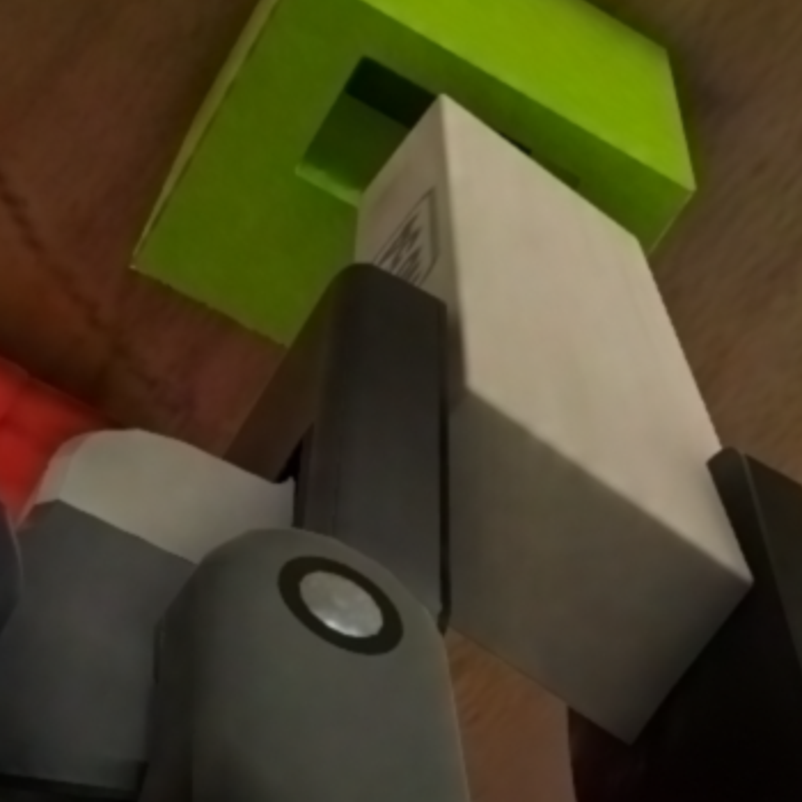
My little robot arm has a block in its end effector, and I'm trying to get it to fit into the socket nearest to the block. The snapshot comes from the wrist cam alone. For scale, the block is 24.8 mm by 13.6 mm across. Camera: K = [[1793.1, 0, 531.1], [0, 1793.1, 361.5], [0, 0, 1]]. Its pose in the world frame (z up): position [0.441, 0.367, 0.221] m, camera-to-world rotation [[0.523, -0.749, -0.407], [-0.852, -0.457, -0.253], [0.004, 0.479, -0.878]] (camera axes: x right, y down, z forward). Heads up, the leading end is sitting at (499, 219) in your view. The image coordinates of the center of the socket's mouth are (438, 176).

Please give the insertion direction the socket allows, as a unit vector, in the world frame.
[0.00, 0.00, -1.00]

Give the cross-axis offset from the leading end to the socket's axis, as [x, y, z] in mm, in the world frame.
[-4.0, 5.3, 0.0]

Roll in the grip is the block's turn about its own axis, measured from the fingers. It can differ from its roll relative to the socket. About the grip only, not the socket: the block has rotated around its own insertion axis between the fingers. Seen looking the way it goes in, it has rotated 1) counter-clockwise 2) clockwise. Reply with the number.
2

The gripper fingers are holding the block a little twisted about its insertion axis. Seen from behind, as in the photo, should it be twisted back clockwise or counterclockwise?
Counterclockwise

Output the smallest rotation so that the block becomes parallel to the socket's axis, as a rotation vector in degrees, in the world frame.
[1, -8, 0]

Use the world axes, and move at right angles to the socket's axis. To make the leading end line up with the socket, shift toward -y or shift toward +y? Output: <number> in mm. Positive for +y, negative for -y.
5

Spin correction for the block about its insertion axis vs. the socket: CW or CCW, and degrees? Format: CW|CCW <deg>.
CCW 7

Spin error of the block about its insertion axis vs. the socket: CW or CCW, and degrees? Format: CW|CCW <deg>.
CW 7

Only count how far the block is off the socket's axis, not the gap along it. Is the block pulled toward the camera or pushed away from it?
pulled

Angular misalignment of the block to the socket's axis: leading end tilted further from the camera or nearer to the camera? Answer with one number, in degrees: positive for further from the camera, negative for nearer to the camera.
7

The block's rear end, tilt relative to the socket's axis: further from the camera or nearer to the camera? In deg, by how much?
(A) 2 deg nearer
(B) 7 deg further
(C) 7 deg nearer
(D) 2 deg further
C

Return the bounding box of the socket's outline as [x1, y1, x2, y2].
[292, 53, 582, 290]

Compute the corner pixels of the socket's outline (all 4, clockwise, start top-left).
(363, 53), (582, 179), (507, 290), (292, 172)

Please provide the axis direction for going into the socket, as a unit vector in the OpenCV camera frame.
[0.00, -0.48, 0.88]

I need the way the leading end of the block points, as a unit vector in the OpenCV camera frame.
[-0.07, -0.37, 0.93]

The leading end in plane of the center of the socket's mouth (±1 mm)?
No

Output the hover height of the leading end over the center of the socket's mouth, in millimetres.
13 mm

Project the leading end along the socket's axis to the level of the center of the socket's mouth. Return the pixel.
(500, 170)

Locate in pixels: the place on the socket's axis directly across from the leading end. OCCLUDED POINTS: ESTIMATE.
(432, 225)

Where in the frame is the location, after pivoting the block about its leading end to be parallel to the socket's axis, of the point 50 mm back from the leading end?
(491, 494)
